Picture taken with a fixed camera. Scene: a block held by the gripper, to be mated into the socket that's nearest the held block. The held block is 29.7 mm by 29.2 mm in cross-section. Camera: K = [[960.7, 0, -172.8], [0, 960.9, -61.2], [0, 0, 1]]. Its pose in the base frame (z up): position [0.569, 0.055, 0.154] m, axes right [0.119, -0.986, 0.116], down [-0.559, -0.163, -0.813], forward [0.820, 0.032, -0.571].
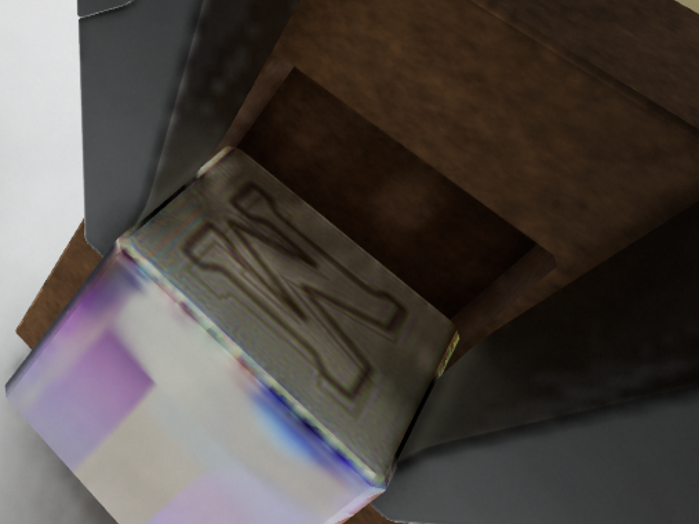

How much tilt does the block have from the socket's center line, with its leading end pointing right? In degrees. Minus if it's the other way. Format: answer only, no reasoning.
-1
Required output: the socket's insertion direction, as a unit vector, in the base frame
[0.75, -0.67, 0.00]
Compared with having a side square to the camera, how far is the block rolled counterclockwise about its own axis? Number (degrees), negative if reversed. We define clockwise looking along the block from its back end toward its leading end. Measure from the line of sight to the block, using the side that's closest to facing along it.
-3
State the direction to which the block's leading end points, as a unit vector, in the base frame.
[0.76, -0.63, -0.17]
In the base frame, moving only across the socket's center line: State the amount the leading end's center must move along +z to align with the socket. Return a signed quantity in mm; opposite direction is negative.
10.2
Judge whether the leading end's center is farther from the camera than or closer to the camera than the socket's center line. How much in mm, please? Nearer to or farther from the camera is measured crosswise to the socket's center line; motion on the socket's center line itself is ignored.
10.2 mm farther
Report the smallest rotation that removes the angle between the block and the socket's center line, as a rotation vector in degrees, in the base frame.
[-6, -7, -2]
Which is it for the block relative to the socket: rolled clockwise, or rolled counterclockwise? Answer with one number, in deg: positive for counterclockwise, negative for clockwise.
-1
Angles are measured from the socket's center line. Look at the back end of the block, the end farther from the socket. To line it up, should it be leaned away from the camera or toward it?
Away
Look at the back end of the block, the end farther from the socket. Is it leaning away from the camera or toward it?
Toward it
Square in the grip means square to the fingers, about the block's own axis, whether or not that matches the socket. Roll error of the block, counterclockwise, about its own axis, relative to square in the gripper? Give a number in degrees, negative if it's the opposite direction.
-1
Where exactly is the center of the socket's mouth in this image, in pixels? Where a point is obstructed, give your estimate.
[332, 233]
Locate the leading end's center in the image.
[271, 302]
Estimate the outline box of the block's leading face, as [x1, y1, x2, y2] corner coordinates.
[118, 139, 467, 464]
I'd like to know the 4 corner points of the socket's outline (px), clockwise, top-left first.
[276, 53], [563, 261], [386, 407], [165, 212]
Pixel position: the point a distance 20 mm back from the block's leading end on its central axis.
[202, 384]
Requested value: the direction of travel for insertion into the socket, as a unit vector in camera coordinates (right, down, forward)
[0.75, -0.31, 0.59]
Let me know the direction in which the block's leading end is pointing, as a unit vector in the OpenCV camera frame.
[0.69, -0.18, 0.70]
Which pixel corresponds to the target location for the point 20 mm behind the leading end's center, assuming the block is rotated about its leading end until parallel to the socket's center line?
[185, 398]
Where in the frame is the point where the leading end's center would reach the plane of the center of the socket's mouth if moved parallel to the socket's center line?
[291, 279]
